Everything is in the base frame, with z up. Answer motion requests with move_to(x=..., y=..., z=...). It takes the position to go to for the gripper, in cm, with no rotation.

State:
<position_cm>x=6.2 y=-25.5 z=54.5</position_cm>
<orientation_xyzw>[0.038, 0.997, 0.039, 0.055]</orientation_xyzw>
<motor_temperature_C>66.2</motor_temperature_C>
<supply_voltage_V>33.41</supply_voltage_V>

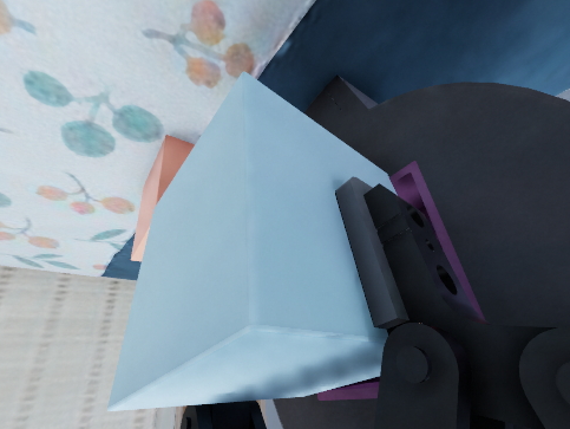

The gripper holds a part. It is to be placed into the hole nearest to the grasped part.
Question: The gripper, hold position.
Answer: move_to(x=6.2, y=-25.5, z=54.5)

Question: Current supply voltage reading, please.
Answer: 33.41 V
